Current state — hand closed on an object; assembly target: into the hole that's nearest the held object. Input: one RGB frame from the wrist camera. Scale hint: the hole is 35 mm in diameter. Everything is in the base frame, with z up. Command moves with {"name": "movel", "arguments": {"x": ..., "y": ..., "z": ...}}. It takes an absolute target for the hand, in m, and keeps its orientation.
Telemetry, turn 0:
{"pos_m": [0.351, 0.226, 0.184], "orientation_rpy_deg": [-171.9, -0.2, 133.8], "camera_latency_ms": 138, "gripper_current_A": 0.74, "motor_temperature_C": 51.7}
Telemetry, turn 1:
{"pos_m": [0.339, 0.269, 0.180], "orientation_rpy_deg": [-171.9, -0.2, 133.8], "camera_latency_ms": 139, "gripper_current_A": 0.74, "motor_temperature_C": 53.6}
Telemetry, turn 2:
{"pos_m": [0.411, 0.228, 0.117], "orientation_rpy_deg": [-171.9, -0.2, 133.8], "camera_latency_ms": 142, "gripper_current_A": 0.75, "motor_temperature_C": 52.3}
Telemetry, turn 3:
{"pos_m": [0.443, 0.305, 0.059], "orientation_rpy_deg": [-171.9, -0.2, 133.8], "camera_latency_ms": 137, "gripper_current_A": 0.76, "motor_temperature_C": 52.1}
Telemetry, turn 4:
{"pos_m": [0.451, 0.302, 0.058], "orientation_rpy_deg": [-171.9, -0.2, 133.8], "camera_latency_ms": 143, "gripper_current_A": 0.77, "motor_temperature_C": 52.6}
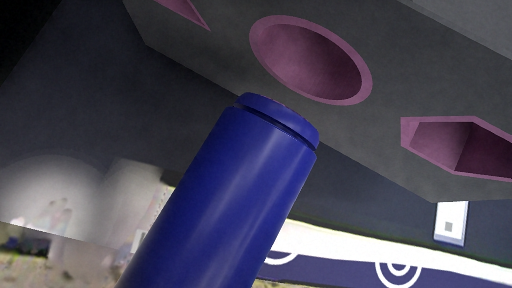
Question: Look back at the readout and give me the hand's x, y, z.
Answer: [0.451, 0.302, 0.058]
